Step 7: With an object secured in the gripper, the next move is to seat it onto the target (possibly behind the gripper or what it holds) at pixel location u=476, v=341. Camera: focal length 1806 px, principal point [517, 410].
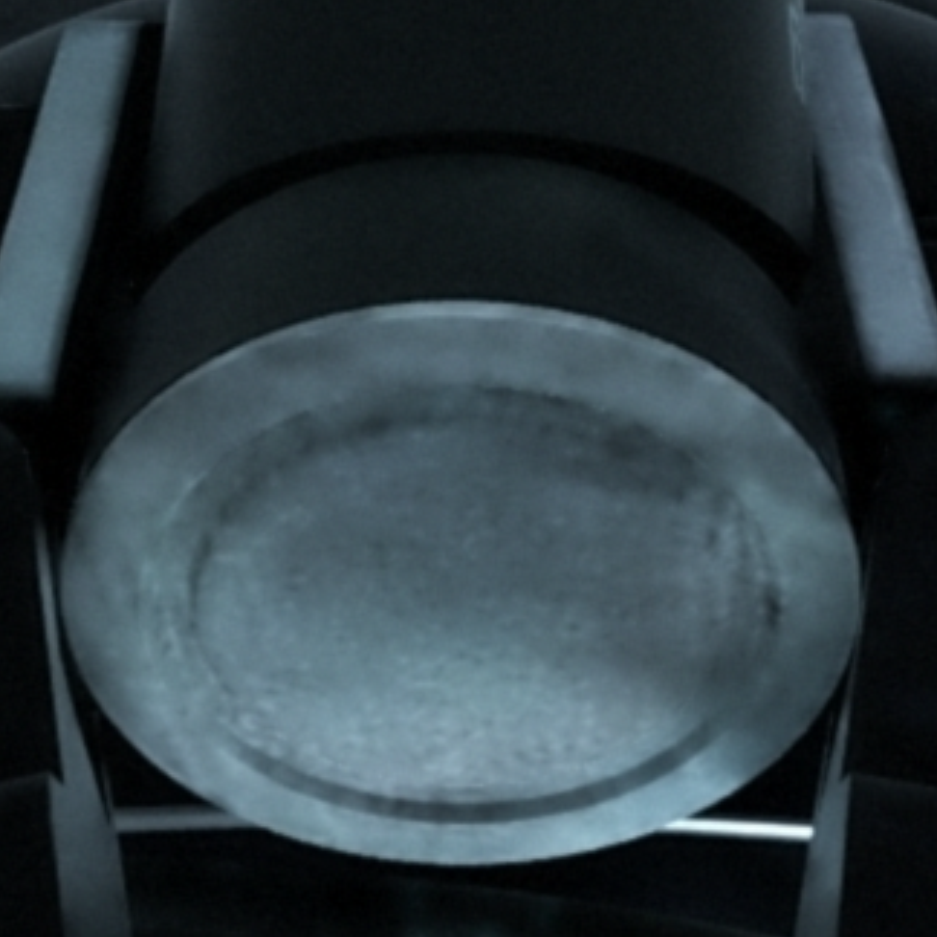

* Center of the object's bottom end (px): [465, 460]
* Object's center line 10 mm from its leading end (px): [460, 588]
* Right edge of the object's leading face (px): [825, 473]
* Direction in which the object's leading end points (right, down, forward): [0.00, -0.65, 0.76]
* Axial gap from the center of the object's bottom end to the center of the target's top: 8 mm
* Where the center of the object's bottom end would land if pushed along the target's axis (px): [469, 340]

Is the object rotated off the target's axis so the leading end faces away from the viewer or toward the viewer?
Away

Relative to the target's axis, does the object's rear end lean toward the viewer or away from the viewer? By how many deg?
20.9° toward

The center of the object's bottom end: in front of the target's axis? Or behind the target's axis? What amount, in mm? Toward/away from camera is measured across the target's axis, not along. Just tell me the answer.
0 mm

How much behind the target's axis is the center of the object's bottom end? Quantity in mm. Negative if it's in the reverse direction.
0
